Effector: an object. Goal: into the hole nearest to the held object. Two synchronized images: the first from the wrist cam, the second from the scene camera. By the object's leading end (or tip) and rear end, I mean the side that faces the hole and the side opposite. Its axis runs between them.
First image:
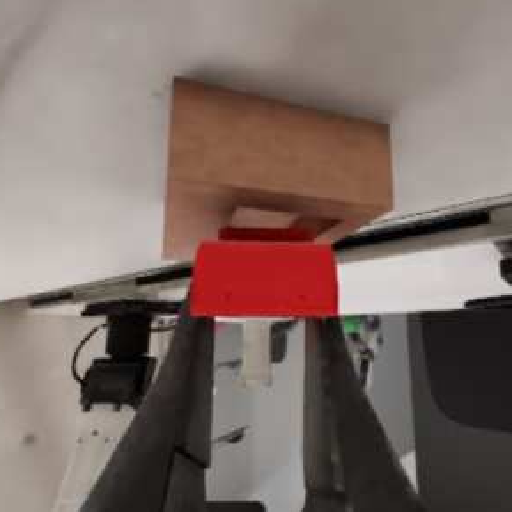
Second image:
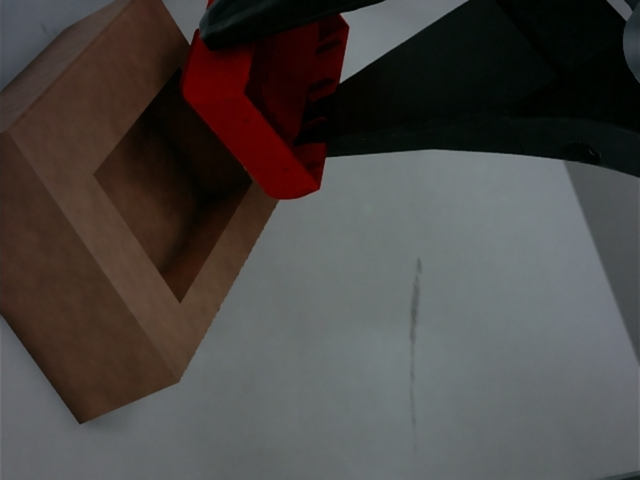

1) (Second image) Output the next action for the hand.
Swing the object's rear end 3 deg away from the camera, pivoting on its leading end. Twist it 16 deg clockwise, as seen from its rear end. Shift the object 13.4 mm down in the image and 24.1 mm toward the camera. Then slide it straight in.
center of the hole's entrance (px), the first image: x=265, y=240
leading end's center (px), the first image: x=265, y=238
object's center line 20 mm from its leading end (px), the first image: x=265, y=303
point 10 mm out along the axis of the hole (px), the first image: x=265, y=265
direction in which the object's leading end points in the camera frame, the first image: [0.00, -0.99, 0.13]
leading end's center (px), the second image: x=218, y=95
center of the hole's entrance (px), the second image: x=179, y=178
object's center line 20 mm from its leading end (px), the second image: x=286, y=63
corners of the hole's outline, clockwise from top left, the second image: x=179, y=66, x=252, y=181, x=180, y=304, x=92, y=174
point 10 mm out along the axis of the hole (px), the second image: x=214, y=161
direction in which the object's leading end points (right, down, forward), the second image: [-0.83, 0.34, 0.45]
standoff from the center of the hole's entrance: 7.1 mm
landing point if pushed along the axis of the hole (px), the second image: x=195, y=107
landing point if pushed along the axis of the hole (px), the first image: x=266, y=216
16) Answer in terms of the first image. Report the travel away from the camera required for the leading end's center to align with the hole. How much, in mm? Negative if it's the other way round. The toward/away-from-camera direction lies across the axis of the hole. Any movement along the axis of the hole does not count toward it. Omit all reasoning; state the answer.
27.5
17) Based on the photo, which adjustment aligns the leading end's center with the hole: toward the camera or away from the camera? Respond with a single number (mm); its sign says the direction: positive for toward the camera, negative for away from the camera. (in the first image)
-27.5
